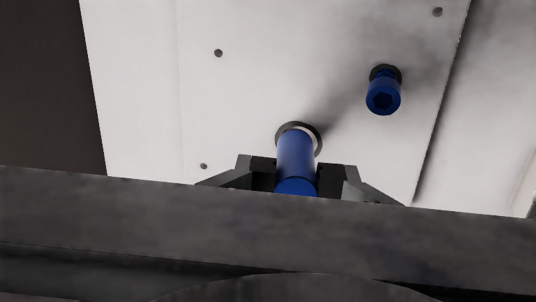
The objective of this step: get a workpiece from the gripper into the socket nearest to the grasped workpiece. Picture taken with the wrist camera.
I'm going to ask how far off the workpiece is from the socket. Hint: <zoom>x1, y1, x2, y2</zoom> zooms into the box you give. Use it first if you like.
<zoom>230, 90, 390, 250</zoom>
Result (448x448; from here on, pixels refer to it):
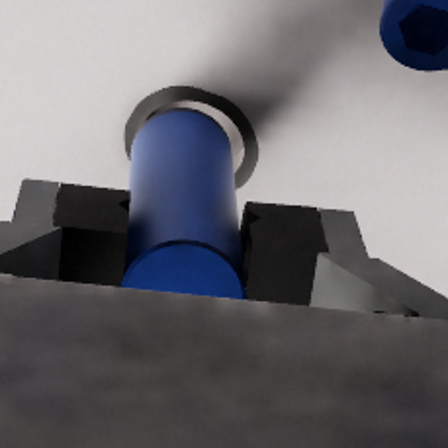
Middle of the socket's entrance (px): (191, 146)
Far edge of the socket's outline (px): (177, 187)
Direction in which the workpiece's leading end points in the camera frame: [0.04, -0.38, 0.92]
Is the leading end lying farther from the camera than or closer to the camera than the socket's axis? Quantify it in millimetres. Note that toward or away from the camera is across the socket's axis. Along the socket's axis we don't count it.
2.0 mm closer
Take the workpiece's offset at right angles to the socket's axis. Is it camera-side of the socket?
Yes.
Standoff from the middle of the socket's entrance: 5.6 mm
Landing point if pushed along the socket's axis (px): (187, 134)
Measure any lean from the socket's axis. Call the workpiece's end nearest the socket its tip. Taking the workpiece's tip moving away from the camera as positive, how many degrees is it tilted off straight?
15°
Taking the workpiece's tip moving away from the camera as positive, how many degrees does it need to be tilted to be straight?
-15°
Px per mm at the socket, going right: 6.2
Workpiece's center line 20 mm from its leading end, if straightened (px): (156, 229)
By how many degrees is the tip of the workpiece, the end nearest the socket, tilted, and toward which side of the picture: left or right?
7° to the left
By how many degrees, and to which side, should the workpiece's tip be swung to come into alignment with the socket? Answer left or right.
7 degrees, right
